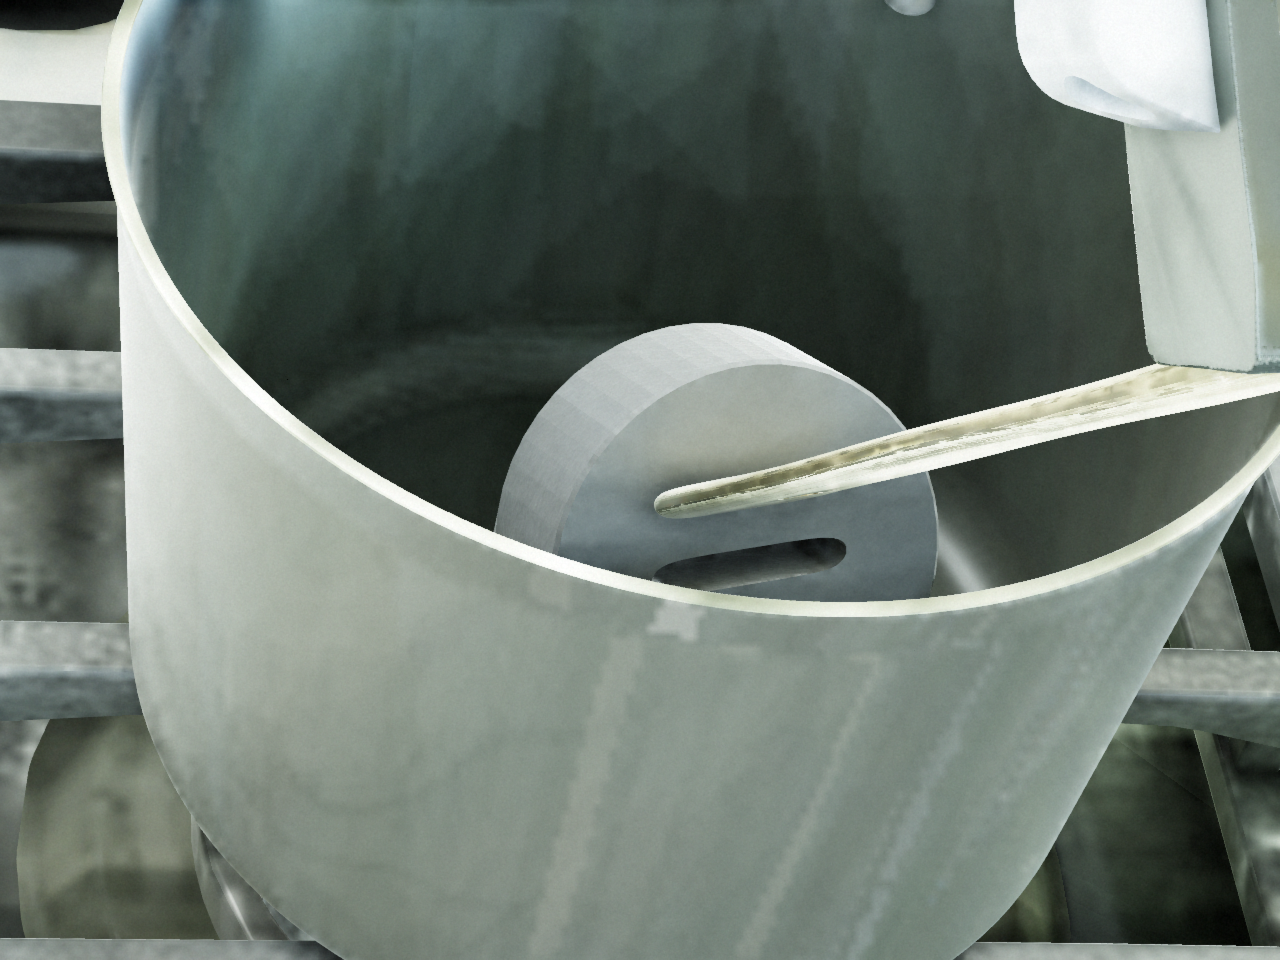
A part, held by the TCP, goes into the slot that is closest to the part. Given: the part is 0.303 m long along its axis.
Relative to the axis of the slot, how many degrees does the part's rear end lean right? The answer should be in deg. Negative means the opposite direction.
0
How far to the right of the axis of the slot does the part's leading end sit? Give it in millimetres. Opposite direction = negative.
-2.6
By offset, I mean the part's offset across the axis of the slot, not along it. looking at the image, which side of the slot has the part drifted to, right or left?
left
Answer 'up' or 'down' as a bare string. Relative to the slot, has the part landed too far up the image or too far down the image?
up
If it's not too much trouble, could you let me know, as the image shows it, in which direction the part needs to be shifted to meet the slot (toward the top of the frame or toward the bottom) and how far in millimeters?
Toward the bottom of the frame, 11.8 mm
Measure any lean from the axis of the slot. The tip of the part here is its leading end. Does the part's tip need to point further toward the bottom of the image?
No
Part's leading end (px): [742, 493]
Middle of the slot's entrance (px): [749, 566]
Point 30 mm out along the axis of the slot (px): [839, 630]
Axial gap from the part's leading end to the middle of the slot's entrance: 3.4 mm
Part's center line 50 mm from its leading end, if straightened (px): [900, 599]
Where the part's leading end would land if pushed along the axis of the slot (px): [733, 487]
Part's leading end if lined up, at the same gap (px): [759, 573]
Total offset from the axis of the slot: 12.1 mm
